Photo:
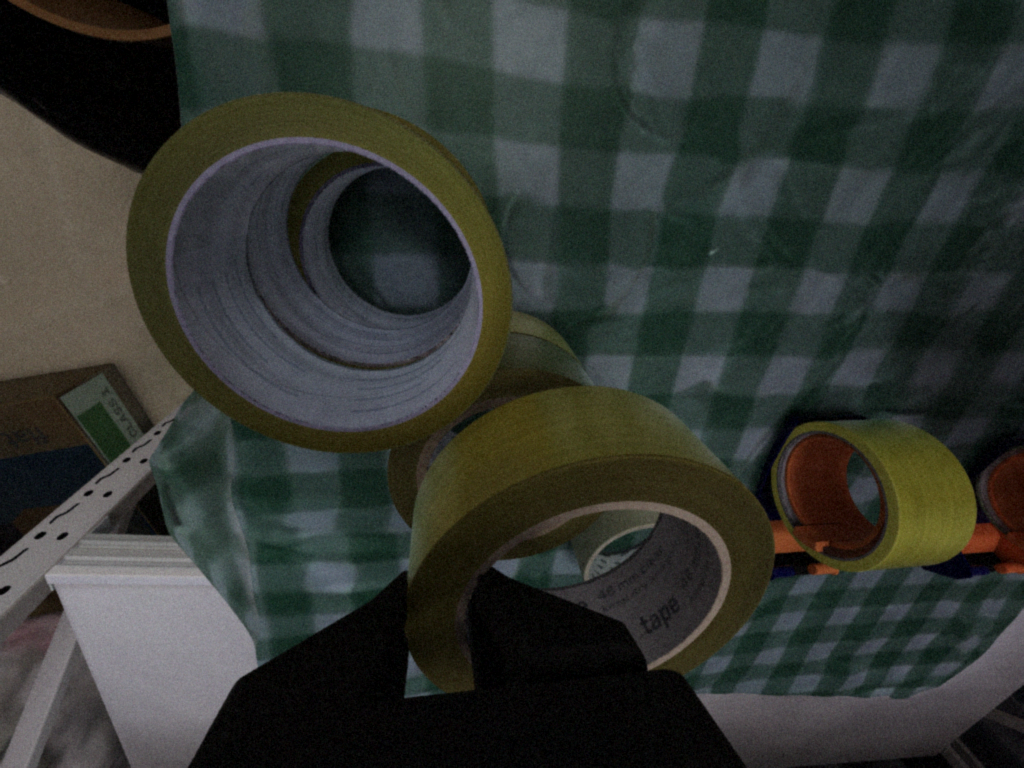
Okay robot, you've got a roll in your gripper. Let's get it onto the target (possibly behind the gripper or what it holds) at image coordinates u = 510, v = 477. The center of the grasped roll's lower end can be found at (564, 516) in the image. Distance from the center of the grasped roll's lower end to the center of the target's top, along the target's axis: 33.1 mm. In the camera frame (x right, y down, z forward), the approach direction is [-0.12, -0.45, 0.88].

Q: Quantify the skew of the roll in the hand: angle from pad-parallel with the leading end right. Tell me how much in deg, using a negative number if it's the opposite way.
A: 1
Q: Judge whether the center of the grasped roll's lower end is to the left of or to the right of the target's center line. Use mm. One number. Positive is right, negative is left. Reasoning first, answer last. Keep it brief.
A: Leading end at (564, 516), target at (510, 477)
Gap along the axis ≈ 33.1 mm
Pushed straight on, it lands at (547, 463)
Its miss has a component of 39.1 px right
Scale that way ≈ 2.17 px/mm
Offset = 39.1 / 2.17 = 18.0 mm
Answer: 18.0
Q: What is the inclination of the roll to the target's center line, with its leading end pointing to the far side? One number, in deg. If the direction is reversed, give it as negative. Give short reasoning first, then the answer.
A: Leading end at (564, 516)
30 mm back along its center line: (587, 583)
If it were straight, that would be at (585, 585)
The difference has a component of 0.5 px to the near side
At about 1.98 px/mm, that's 0.5 / 1.98 = 0.3 mm
Its rear end leans asin(0.3 / 30) = 1° that way, so its leading end points to the far side
Answer: 1
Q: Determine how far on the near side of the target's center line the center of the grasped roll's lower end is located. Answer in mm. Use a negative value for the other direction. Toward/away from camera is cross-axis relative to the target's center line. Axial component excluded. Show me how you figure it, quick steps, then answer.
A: Leading end at (564, 516), target at (510, 477)
Gap along the axis ≈ 33.1 mm
Pushed straight on, it lands at (547, 463)
Its miss has a component of 3.9 px to the near side
Scale that way ≈ 1.7 px/mm
Offset = 3.9 / 1.7 = 2.3 mm
Answer: 2.3
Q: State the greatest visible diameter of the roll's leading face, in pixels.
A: 298 px
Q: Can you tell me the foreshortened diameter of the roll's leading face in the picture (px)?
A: 219 px
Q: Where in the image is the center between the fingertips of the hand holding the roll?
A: (440, 582)
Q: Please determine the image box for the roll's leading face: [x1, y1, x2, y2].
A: [414, 385, 704, 614]
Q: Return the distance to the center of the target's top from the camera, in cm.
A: 19.6 cm
